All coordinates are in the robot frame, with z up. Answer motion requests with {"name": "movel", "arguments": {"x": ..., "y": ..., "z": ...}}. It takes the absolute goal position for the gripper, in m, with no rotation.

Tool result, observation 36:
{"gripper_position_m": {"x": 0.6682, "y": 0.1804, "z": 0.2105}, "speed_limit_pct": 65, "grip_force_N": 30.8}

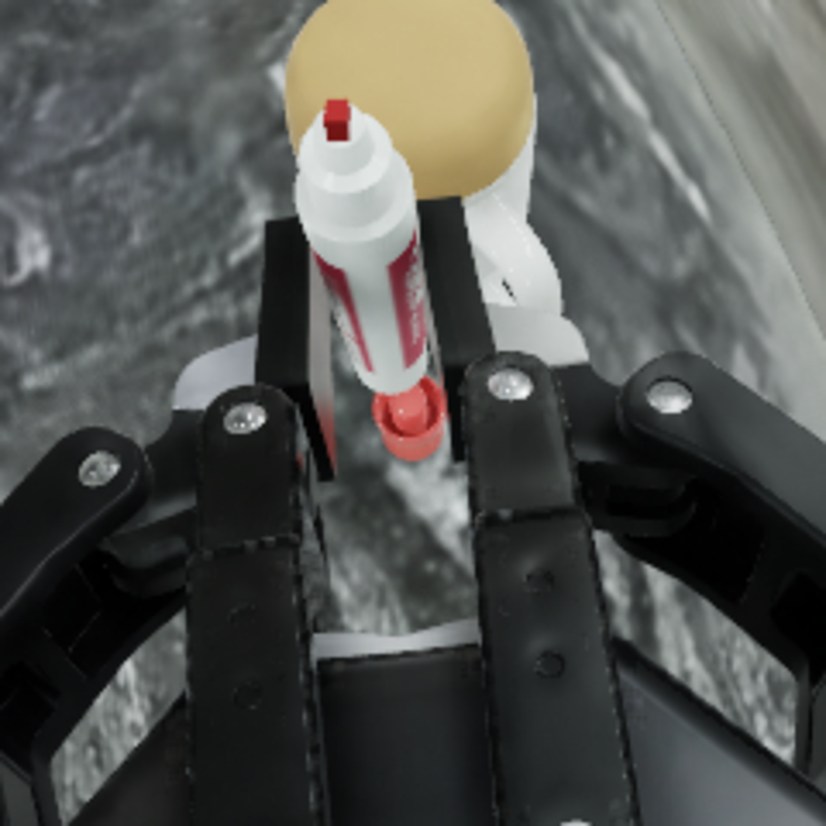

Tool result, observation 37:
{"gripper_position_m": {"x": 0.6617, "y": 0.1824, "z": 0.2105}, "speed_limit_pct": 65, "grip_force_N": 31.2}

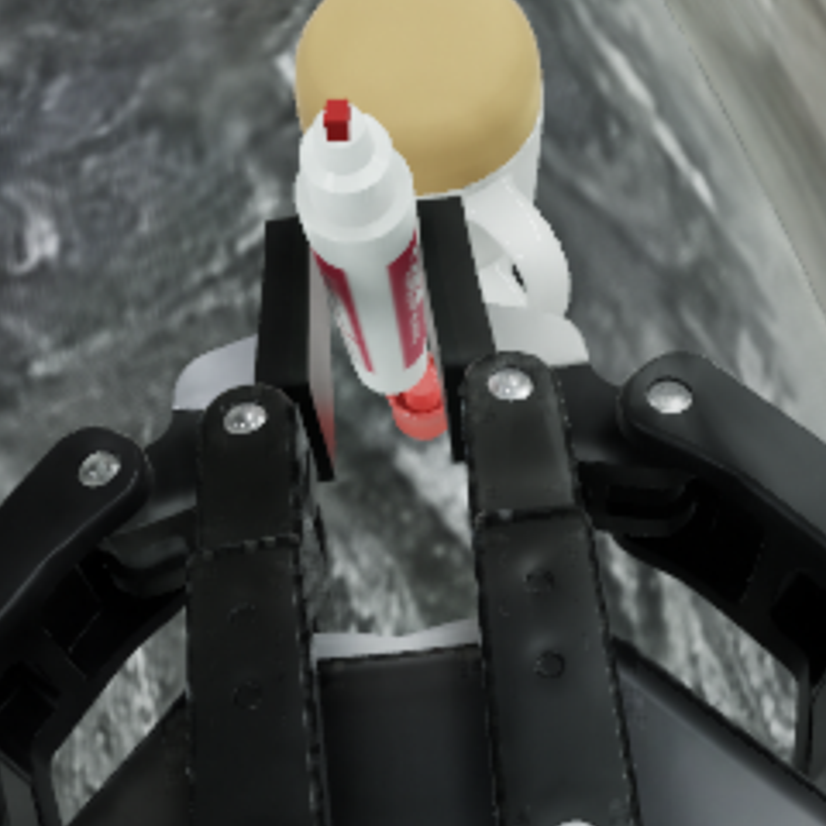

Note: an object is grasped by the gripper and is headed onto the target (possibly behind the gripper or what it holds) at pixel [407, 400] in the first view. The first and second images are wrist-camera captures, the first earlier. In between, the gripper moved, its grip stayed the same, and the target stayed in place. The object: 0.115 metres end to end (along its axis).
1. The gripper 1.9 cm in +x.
{"name": "movel", "arguments": {"x": 0.6807, "y": 0.1824, "z": 0.2105}}
